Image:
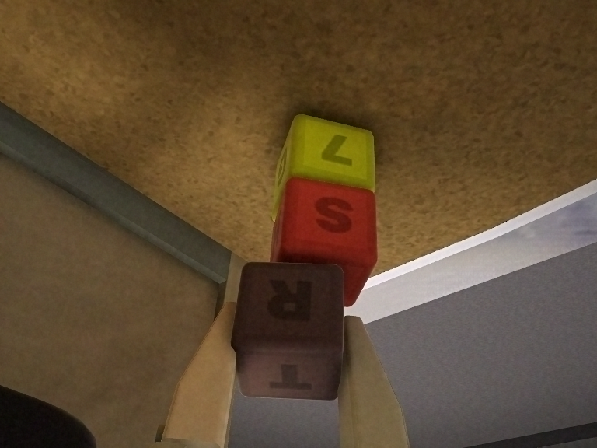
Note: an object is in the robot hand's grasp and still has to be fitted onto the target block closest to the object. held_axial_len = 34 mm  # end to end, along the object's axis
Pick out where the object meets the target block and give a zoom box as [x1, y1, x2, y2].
[150, 200, 390, 440]
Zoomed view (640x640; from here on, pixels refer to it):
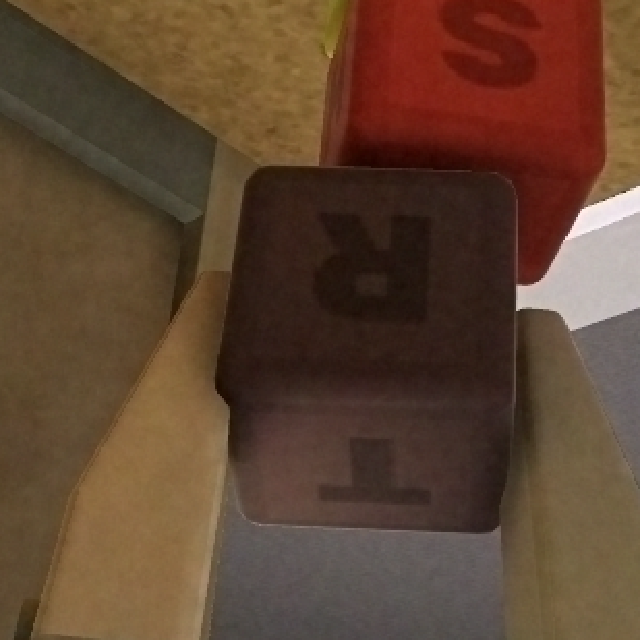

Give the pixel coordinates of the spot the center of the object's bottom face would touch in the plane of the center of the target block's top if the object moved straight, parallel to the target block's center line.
[385, 212]

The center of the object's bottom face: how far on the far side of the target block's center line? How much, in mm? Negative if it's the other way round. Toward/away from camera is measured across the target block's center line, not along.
-0.4

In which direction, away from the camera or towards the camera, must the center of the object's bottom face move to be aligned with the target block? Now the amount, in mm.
0.4 mm away

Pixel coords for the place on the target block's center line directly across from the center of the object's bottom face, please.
[451, 243]

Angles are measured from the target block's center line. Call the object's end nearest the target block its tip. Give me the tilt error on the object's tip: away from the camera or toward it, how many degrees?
Away from the camera, 5°

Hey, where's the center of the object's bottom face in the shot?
[384, 238]

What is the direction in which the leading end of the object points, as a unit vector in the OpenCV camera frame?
[0.06, -0.73, 0.68]

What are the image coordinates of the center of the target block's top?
[452, 217]

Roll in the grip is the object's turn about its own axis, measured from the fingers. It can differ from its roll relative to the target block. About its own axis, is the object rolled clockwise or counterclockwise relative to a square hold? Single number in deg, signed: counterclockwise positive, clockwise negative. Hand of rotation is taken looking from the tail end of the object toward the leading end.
8

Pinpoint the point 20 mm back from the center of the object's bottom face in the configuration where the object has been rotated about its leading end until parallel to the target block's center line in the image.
[375, 375]

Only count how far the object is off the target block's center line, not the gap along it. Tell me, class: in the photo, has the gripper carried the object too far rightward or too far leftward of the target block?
It has carried it too far leftward.

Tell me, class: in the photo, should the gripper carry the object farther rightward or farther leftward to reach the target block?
It should carry it farther rightward.

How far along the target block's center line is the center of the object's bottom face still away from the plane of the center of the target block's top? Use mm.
4.1 mm

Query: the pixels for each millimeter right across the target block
7.5

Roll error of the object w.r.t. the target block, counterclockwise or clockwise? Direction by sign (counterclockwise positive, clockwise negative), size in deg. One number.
13

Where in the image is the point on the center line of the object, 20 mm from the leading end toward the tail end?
[373, 368]
